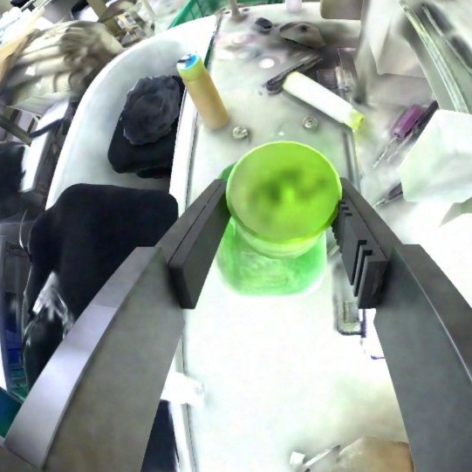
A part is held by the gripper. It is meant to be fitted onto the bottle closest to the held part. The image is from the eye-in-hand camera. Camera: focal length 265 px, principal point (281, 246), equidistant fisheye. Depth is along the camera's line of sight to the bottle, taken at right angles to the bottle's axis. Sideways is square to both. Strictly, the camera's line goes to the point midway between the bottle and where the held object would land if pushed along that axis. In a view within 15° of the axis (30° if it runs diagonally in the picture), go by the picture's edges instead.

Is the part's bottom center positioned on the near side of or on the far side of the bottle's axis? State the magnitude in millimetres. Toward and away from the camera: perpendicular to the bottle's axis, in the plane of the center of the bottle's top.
near side, 20 mm

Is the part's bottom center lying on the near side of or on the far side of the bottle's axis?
near side

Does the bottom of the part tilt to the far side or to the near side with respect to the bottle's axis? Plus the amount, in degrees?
far side, 2°

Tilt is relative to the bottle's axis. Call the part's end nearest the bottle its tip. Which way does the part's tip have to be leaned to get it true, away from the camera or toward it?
Toward

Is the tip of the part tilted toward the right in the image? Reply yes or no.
no

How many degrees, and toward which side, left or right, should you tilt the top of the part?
3 degrees, left
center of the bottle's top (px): (244, 186)
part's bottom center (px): (280, 214)
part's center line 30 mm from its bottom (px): (278, 185)
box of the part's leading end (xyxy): [235, 173, 325, 260]
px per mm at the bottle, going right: 2.3
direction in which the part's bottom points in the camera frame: [0.02, 0.17, 0.99]
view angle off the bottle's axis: 27°
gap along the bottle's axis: 4 mm
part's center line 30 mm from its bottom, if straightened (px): (271, 184)
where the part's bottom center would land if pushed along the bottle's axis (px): (281, 217)
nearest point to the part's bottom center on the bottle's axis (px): (242, 183)
